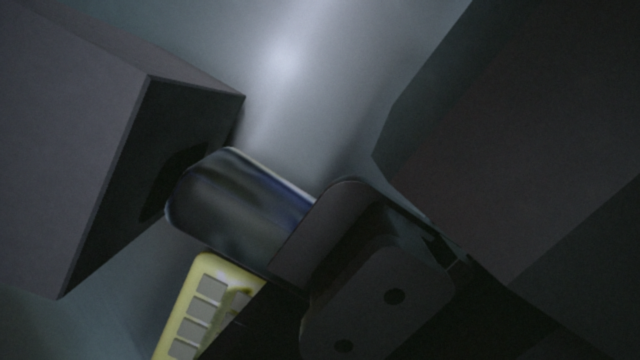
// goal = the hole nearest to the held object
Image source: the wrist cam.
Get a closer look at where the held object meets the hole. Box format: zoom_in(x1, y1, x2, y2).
zoom_in(100, 90, 340, 330)
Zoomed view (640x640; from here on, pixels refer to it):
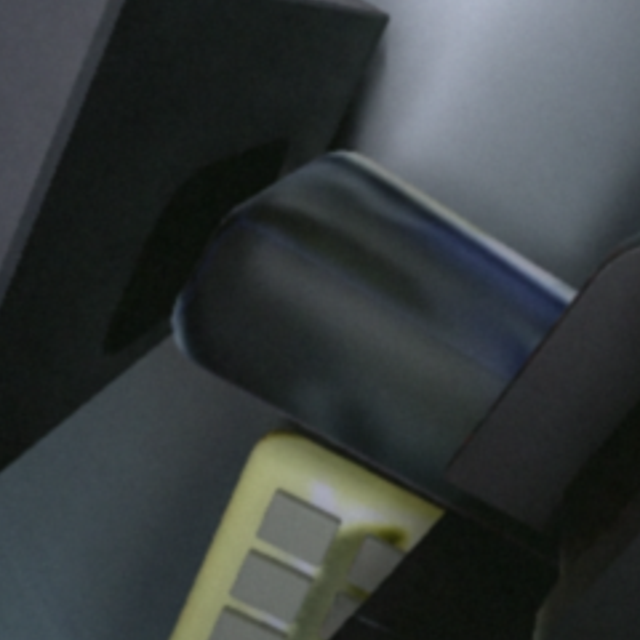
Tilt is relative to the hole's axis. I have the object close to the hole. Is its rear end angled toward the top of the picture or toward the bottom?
Bottom
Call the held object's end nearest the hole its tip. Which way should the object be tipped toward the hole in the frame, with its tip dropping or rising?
dropping
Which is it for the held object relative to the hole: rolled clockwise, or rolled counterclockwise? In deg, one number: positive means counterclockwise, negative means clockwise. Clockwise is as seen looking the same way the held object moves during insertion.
6.9
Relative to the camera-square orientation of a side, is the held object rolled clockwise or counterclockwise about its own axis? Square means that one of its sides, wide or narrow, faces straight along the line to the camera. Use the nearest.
Counterclockwise
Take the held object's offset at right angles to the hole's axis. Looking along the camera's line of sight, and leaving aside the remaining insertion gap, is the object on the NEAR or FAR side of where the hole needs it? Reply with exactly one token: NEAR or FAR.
FAR
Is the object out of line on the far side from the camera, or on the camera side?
On the far side from the camera, 3 mm.
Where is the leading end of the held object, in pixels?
[250, 223]
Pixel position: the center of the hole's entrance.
[211, 231]
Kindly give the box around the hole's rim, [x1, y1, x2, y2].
[104, 136, 288, 354]
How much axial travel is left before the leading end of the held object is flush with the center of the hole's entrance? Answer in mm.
4 mm
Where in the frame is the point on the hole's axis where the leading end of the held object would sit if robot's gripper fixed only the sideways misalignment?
[234, 243]
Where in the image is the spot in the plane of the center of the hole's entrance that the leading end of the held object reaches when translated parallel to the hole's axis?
[228, 213]
